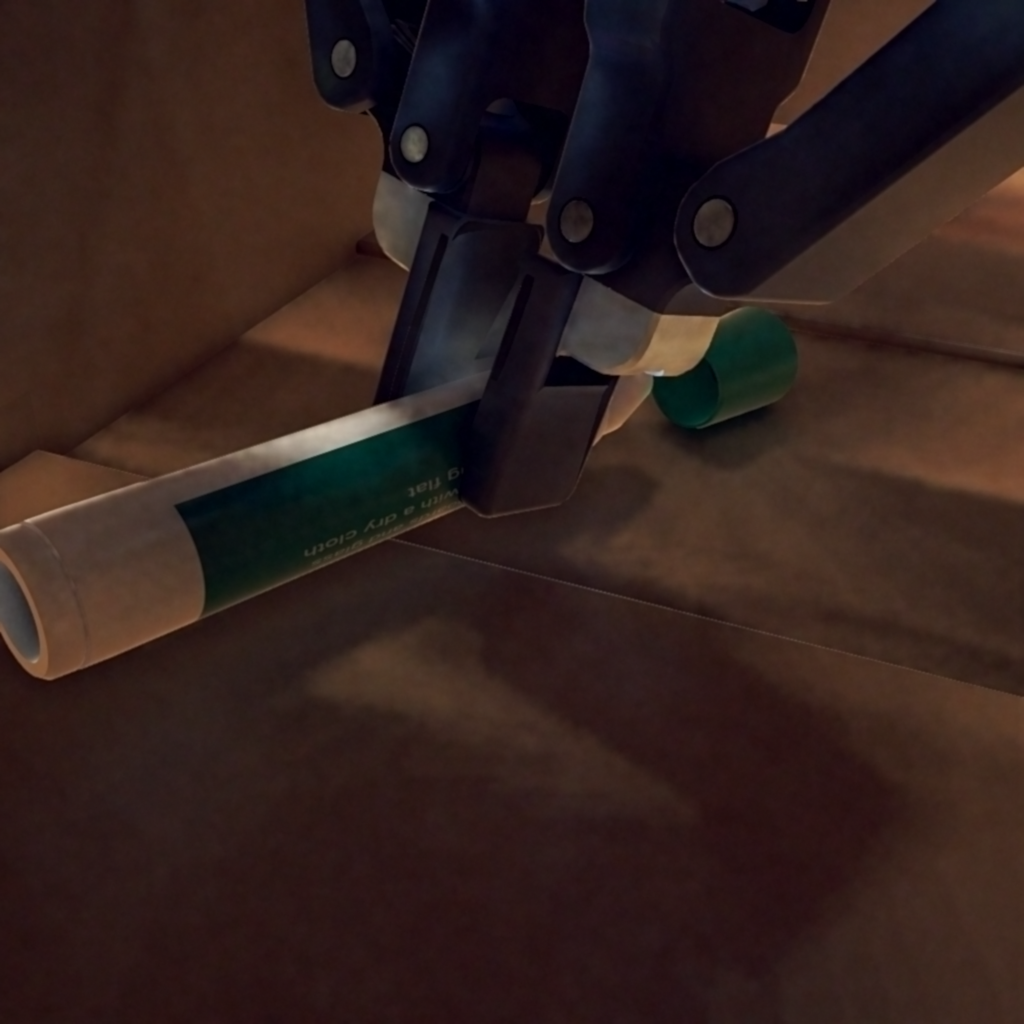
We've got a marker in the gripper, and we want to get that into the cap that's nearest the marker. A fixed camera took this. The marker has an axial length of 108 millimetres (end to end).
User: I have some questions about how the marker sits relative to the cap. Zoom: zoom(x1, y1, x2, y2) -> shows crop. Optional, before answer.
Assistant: zoom(520, 250, 760, 490)
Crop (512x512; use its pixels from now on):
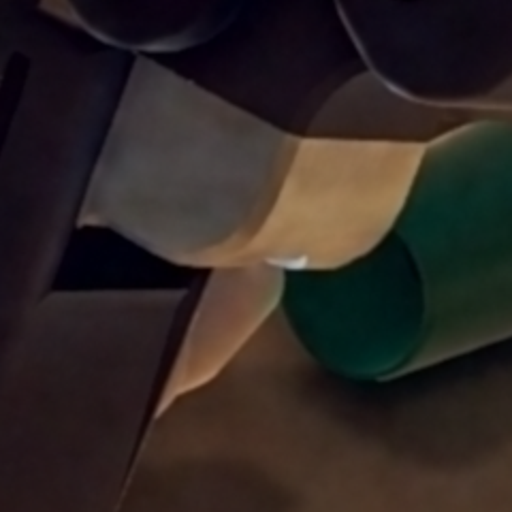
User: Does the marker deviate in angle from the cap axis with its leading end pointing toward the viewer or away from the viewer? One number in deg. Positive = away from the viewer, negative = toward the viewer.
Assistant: 0.1
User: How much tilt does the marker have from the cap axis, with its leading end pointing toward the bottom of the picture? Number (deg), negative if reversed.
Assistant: 0.8
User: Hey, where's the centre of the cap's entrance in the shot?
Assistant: (351, 290)
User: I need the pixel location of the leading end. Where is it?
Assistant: (244, 269)
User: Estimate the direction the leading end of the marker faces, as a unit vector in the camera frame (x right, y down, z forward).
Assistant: [0.70, -0.32, 0.64]
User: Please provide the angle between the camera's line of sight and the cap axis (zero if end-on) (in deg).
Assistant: 39.4
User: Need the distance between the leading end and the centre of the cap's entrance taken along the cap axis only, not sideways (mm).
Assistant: 11
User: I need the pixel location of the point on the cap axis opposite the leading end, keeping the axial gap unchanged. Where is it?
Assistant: (267, 326)
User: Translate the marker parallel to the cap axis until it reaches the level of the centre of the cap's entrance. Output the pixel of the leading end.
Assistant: (329, 236)
